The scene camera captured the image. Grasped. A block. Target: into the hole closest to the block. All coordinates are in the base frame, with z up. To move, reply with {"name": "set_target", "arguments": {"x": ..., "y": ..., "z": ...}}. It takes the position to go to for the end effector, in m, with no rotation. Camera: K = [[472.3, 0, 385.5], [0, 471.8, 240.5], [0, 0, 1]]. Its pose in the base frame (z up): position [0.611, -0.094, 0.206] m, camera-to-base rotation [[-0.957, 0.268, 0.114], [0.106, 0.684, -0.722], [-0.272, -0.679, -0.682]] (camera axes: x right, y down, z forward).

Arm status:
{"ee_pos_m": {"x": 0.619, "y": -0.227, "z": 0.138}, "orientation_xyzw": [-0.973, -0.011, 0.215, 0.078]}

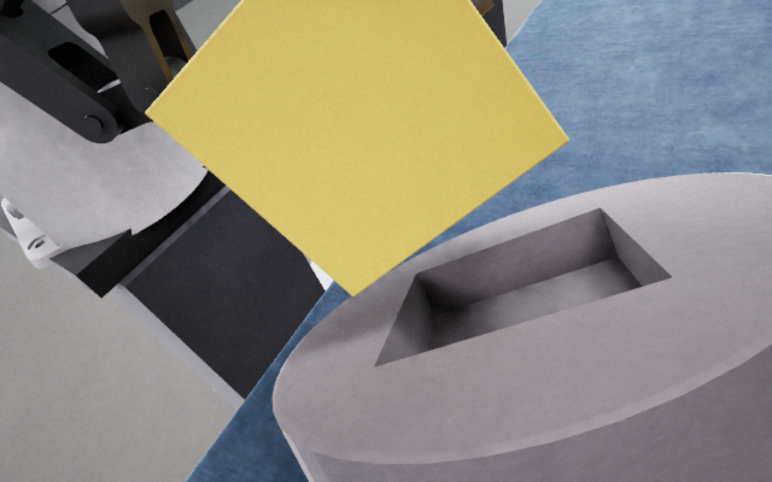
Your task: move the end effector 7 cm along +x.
{"name": "set_target", "arguments": {"x": 0.689, "y": -0.227, "z": 0.138}}
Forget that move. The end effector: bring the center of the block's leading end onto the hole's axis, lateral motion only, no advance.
{"name": "set_target", "arguments": {"x": 0.613, "y": -0.215, "z": 0.147}}
